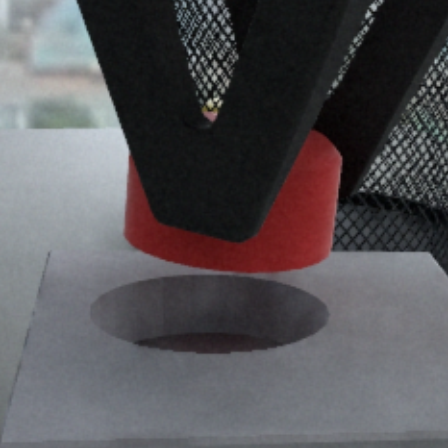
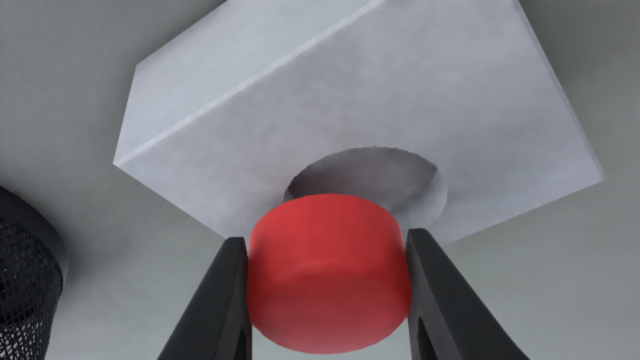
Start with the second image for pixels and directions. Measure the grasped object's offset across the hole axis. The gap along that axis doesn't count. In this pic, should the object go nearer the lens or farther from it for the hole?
Nearer

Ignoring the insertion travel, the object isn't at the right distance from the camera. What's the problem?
It's too far from the camera.

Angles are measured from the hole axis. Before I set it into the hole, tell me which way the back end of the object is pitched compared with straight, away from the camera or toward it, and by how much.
Toward the camera by 4°

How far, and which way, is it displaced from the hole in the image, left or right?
8.7 mm left

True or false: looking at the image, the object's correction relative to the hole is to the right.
True
